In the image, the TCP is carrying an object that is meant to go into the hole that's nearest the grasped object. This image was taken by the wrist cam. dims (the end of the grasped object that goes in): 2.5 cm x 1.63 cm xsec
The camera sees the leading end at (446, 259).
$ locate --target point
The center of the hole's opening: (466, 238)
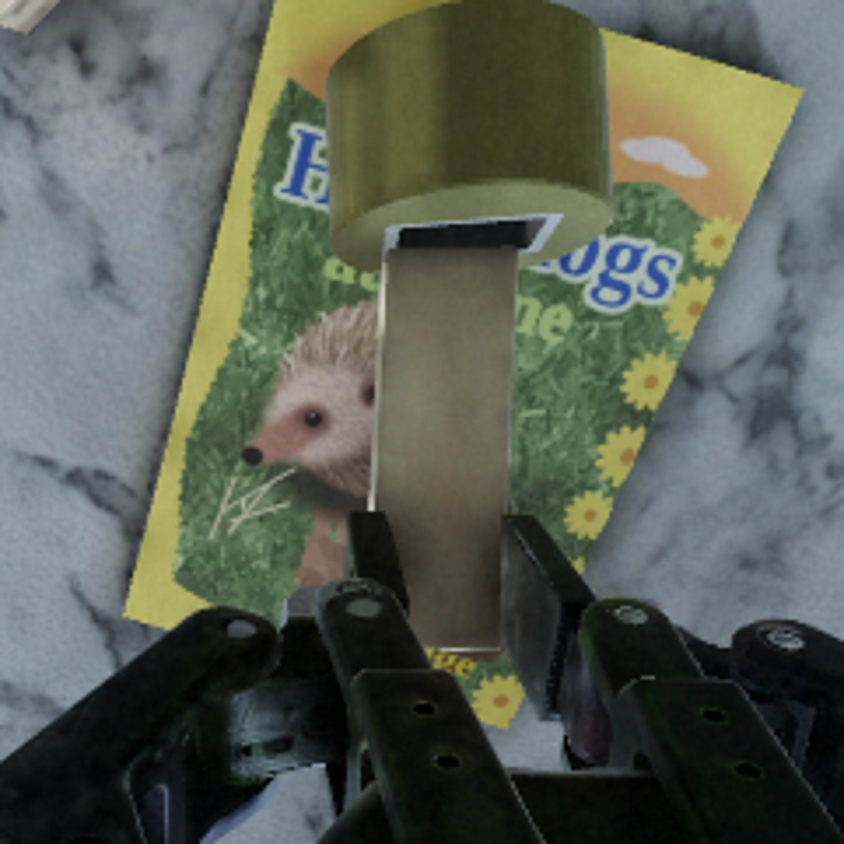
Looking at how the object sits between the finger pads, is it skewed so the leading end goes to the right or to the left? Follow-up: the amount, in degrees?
0°

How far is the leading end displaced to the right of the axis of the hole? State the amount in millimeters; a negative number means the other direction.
-4

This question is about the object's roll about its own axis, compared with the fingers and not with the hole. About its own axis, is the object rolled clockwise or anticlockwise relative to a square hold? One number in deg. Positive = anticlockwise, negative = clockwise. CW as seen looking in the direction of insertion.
+3

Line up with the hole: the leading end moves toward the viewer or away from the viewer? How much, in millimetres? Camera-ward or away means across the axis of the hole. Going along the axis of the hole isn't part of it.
Toward, 7 mm

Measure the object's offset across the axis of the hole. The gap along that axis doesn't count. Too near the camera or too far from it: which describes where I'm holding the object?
Too far from it.

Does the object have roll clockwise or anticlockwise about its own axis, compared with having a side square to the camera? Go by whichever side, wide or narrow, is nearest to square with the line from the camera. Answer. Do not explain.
Clockwise

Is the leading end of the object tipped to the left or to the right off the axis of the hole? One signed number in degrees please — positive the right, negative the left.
+3

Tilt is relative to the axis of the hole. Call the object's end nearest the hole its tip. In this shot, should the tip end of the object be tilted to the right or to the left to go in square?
It should be tilted to the left.

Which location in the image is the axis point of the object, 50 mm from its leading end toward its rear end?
(442, 511)

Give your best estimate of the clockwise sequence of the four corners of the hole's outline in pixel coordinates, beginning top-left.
(399, 226), (548, 217), (528, 249), (394, 258)

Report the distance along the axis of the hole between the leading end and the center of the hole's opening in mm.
1 mm

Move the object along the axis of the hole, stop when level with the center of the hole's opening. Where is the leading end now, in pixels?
(445, 252)

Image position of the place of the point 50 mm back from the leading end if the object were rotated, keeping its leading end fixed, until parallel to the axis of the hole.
(456, 510)
